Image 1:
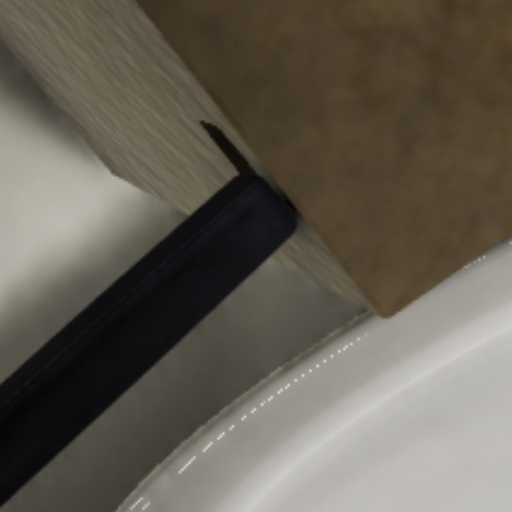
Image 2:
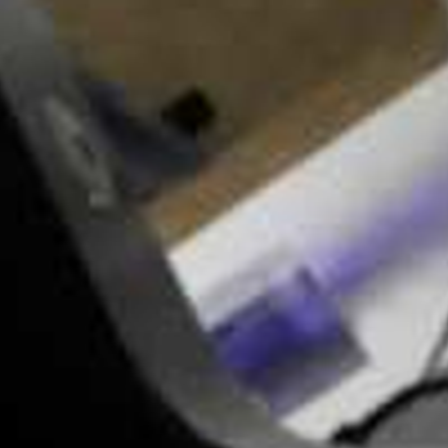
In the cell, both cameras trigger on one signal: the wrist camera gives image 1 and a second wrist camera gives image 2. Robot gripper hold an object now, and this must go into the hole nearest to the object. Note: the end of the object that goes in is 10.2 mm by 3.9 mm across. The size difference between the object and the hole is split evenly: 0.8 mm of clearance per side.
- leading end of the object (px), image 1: [277, 194]
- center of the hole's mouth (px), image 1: [239, 163]
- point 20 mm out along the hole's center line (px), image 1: [82, 285]
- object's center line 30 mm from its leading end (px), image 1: [55, 398]
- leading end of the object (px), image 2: [178, 171]
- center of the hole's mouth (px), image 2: [173, 126]
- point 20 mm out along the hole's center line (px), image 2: [134, 84]
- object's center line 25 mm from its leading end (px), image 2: [113, 141]
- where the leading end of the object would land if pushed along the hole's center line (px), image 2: [179, 172]
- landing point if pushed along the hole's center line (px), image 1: [280, 192]

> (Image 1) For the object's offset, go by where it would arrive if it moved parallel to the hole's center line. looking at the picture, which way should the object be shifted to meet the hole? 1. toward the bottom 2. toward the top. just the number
2

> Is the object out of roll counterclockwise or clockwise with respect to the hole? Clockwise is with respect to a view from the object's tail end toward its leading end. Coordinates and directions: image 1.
clockwise

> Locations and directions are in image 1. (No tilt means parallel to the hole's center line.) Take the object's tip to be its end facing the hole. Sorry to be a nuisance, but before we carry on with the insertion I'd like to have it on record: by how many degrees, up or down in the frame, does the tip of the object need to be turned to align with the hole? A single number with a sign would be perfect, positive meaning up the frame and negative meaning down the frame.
-6°

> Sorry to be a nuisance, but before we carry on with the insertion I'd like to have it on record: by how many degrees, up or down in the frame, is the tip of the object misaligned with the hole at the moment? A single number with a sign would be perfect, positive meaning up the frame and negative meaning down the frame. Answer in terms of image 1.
+6°

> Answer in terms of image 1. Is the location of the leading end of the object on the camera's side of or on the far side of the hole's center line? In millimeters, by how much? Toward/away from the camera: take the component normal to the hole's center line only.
camera's side, 3.6 mm

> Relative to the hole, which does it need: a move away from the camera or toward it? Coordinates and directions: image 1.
away
